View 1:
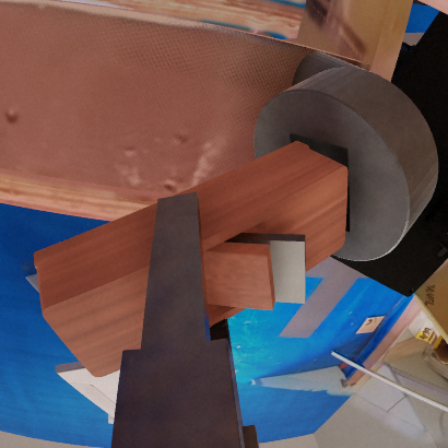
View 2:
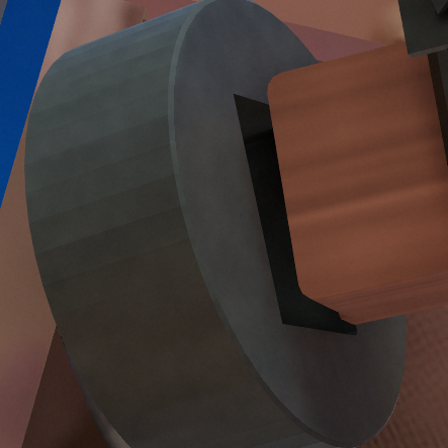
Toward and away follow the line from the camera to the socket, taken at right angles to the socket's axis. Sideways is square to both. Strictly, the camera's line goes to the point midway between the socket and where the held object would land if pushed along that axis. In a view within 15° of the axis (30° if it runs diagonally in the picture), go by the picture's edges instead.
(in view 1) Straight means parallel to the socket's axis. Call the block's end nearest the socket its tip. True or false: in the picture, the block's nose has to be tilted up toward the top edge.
True
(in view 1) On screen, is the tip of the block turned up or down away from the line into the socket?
down
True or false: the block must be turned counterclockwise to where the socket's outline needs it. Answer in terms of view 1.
True
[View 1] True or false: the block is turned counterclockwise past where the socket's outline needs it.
False
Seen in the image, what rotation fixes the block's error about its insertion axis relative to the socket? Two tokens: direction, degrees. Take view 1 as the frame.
anticlockwise 2
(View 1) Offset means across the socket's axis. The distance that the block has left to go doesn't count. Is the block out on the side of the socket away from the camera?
No
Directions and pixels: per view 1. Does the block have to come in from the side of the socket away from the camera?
No
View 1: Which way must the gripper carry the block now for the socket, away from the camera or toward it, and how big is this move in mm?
Away from the camera, 2.7 mm.
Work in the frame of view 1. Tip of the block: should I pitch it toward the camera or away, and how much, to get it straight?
Away, 4°
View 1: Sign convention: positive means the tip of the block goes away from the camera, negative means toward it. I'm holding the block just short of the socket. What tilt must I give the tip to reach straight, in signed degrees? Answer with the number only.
4
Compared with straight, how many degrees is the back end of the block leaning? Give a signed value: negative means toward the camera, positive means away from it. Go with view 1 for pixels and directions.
+4°
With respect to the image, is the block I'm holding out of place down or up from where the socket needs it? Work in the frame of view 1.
down
